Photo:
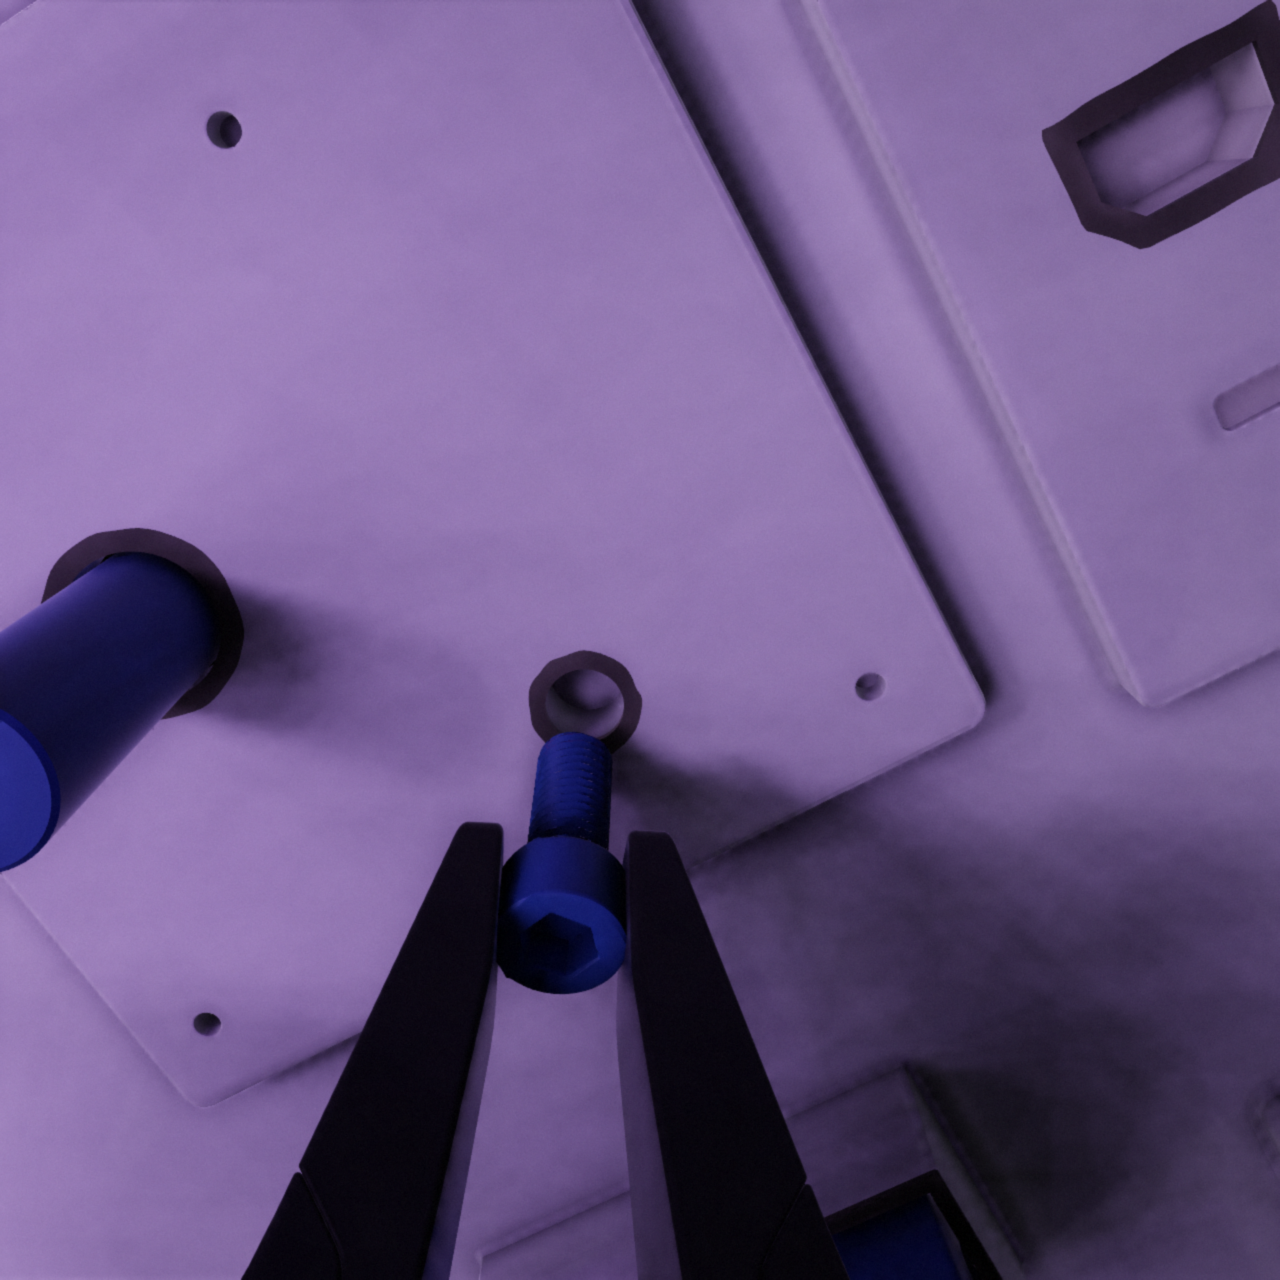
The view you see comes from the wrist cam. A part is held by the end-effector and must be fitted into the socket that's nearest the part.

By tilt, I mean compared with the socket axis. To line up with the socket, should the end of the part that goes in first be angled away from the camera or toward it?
away

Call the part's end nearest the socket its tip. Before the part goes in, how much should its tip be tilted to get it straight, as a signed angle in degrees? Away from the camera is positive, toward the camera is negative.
+11°

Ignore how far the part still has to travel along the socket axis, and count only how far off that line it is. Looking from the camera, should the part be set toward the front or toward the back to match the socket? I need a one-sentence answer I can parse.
It should be set toward the front.
